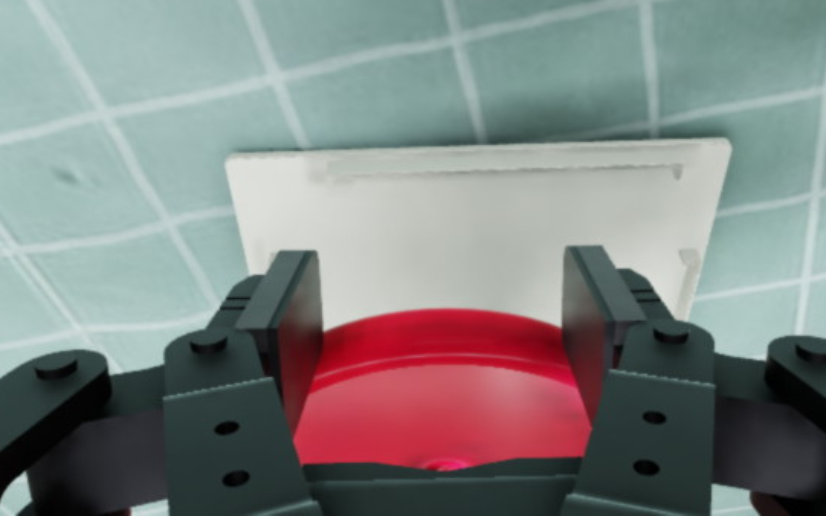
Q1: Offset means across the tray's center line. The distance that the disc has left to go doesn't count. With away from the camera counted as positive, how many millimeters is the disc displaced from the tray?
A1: -13.7 mm
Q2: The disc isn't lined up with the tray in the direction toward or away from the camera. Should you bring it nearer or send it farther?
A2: Farther
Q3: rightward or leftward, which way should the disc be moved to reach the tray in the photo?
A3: rightward
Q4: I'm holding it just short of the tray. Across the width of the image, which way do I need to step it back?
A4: To the right.
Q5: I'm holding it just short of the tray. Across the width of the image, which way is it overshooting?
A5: To the left.
